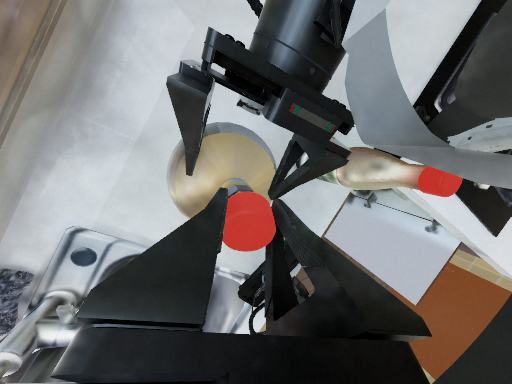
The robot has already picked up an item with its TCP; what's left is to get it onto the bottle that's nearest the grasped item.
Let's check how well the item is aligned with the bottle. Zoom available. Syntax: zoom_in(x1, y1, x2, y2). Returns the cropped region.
zoom_in(200, 150, 300, 250)
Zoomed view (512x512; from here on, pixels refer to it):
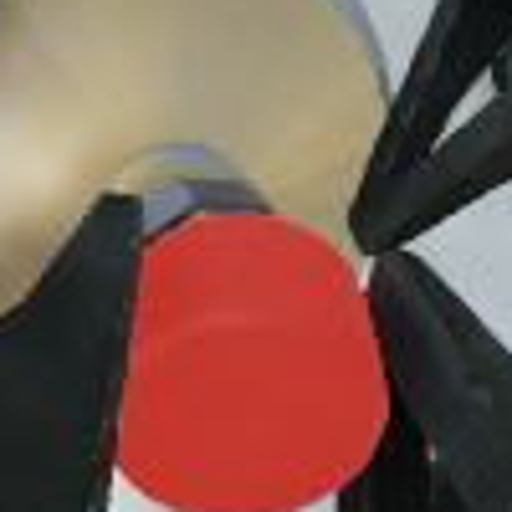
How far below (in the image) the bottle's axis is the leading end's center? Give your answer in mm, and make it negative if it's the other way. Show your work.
Leading end at (238, 314), bottle at (221, 293)
Gap along the axis ≈ 7.7 mm
Pushed straight on, it lands at (225, 294)
Its miss has a component of 1.4 px down in the image
Scale that way ≈ 7.04 px/mm
Offset = 1.4 / 7.04 = 0.2 mm
Answer: 0.2
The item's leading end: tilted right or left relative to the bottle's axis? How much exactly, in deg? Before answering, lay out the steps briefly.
Leading end at (238, 314)
20 mm back along its center line: (244, 428)
If it were straight, that would be at (279, 379)
The difference has a component of 33.7 px left
At about 9.18 px/mm, that's 33.7 / 9.18 = 3.7 mm
Its rear end leans asin(3.7 / 20) = 11° that way, so its leading end points right
Answer: right, 11°
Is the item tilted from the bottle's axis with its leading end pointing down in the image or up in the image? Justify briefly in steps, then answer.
Leading end at (238, 314)
20 mm back along its center line: (244, 428)
If it were straight, that would be at (279, 379)
The difference has a component of 49.2 px down in the image
At about 8.59 px/mm, that's 49.2 / 8.59 = 5.7 mm
Its rear end leans asin(5.7 / 20) = 17° that way, so its leading end points up in the image
Answer: up
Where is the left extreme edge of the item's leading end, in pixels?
(111, 312)
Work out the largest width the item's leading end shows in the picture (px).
249 px
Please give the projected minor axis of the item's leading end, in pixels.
198 px
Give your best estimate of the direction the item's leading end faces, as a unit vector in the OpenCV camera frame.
[-0.08, -0.52, 0.85]
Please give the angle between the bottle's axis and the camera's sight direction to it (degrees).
22°
